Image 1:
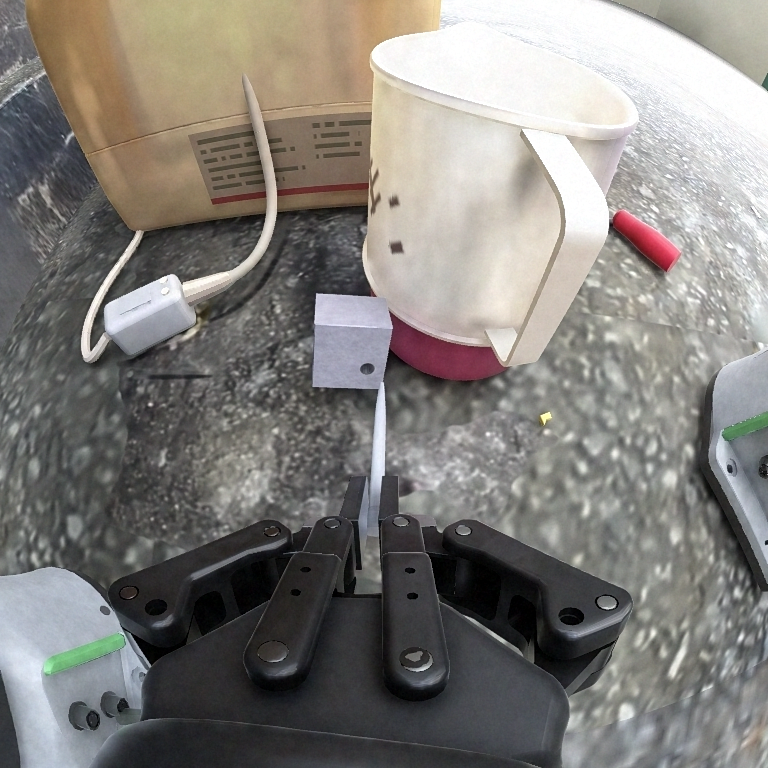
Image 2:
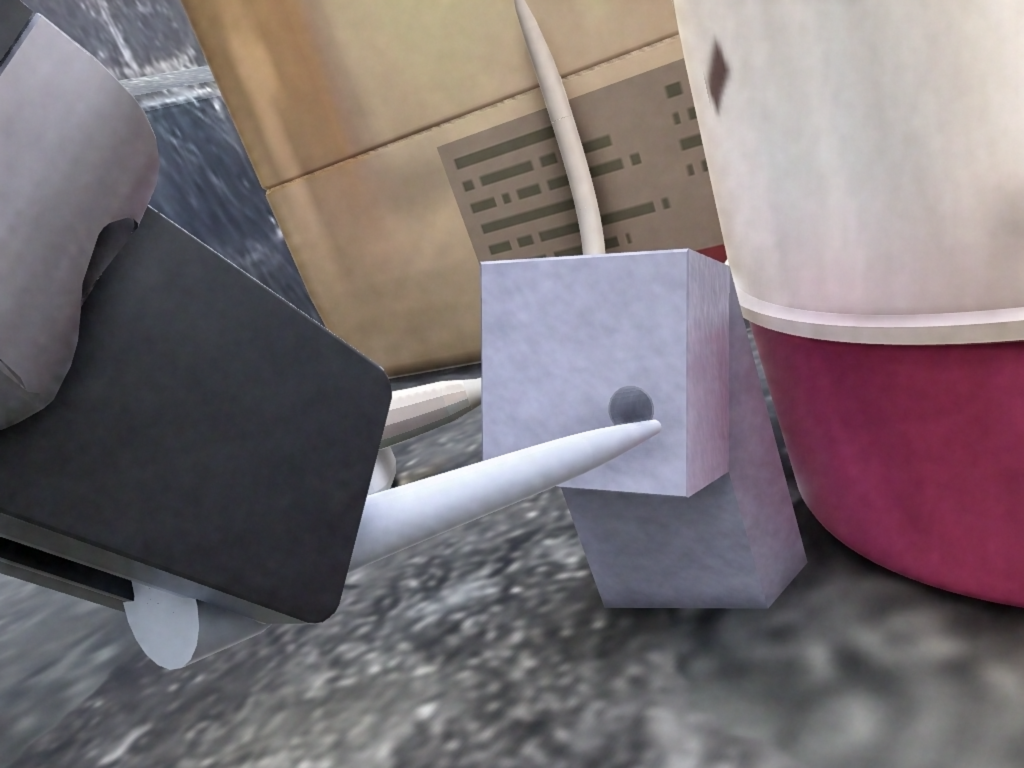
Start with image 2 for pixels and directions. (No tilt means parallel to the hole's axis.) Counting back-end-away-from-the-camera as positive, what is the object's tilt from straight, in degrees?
8 degrees
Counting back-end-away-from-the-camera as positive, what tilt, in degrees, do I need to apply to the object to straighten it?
-8 degrees
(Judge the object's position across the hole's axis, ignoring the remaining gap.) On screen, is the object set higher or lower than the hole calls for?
lower
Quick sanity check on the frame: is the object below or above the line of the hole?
Below
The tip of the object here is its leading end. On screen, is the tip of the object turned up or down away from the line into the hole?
up
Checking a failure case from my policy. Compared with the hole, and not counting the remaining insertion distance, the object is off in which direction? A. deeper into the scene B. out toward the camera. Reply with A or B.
B
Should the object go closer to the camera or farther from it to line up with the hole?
Farther
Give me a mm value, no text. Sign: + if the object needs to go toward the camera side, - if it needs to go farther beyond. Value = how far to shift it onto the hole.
-6.7
